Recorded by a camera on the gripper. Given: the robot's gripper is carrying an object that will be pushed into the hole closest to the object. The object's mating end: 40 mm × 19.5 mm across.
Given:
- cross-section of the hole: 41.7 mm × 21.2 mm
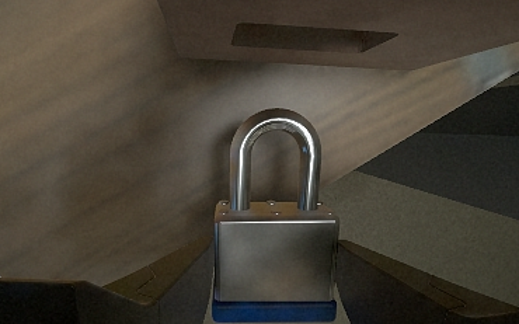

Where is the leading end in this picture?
[277, 107]

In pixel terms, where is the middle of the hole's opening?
[307, 40]

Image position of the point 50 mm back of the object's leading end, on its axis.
[271, 254]

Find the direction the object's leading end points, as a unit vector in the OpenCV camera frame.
[0.00, -0.98, -0.21]

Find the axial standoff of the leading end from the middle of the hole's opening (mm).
18.1 mm

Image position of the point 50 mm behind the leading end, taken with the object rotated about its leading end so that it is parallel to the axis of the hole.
[266, 254]

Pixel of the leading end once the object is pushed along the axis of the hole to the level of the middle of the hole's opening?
[281, 46]

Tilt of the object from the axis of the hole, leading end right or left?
Left

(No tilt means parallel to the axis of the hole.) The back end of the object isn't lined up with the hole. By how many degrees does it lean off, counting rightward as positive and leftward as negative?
+2°

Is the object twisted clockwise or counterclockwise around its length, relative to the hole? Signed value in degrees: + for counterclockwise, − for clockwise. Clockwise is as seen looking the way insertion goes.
4

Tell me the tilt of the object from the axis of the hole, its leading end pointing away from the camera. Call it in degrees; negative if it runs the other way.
-1

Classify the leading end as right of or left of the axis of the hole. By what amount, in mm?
Left, 7.2 mm

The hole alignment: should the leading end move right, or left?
Right

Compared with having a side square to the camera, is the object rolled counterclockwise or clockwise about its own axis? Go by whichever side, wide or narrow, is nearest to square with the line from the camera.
Clockwise

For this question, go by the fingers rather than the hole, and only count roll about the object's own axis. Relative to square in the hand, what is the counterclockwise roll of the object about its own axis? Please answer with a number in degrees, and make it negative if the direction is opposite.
-4

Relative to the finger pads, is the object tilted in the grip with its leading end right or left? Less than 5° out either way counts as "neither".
neither

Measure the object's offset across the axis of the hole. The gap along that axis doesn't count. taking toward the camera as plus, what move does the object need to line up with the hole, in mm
+6.5 mm

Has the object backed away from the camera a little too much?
Yes
